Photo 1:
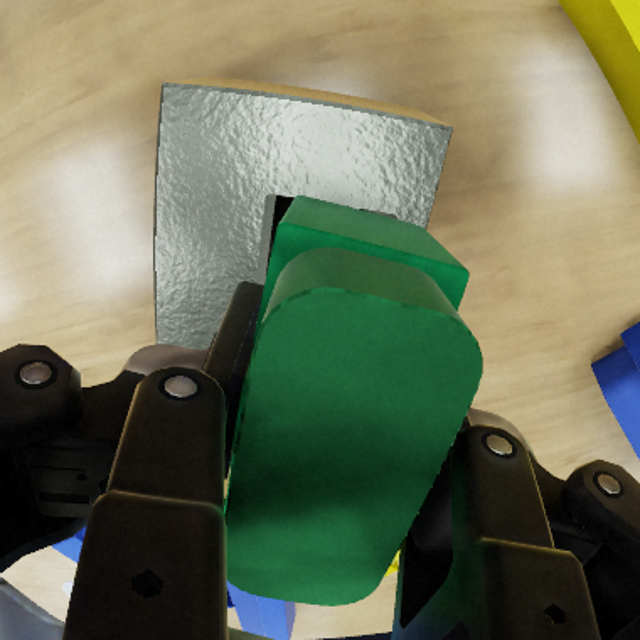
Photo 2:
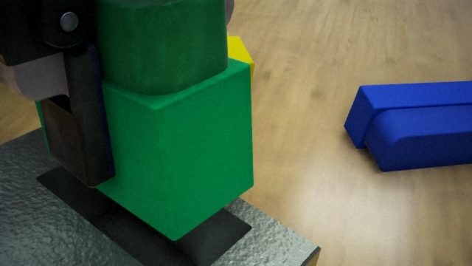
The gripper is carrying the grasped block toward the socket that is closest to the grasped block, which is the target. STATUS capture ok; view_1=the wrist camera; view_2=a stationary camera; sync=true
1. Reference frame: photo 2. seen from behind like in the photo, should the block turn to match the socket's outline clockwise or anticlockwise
anticlockwise

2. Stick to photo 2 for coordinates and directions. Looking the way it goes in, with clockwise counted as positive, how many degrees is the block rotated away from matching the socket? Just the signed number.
+4.4

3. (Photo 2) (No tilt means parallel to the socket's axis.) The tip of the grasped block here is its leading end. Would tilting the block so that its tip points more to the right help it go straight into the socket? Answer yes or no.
no

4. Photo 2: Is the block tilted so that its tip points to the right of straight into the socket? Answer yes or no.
yes

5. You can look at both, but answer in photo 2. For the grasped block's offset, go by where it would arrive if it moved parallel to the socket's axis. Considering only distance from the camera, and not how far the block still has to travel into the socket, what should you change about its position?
Move it closer to the camera

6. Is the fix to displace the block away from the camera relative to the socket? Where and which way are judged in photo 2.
No

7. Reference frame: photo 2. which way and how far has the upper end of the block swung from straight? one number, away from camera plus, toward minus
+5.8°

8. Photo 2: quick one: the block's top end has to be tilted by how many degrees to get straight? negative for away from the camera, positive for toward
+5.8°

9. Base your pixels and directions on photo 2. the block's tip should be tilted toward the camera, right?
no

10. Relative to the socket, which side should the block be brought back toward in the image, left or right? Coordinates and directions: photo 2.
Left
